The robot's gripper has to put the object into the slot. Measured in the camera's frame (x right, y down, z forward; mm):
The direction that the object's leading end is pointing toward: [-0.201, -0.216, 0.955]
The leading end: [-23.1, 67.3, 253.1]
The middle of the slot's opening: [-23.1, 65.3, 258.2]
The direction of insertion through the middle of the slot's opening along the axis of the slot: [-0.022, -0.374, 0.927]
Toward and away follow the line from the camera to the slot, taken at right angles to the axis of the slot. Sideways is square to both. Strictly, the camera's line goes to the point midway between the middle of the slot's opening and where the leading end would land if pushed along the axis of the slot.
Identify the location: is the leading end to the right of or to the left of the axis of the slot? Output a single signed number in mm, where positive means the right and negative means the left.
-0.1

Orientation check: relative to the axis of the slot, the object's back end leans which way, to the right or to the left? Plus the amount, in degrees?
9° right

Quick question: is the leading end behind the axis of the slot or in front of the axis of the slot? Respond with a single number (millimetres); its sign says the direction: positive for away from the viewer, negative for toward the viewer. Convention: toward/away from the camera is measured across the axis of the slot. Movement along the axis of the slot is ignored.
0.0

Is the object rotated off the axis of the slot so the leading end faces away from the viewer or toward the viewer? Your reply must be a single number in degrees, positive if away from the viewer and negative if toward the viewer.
10
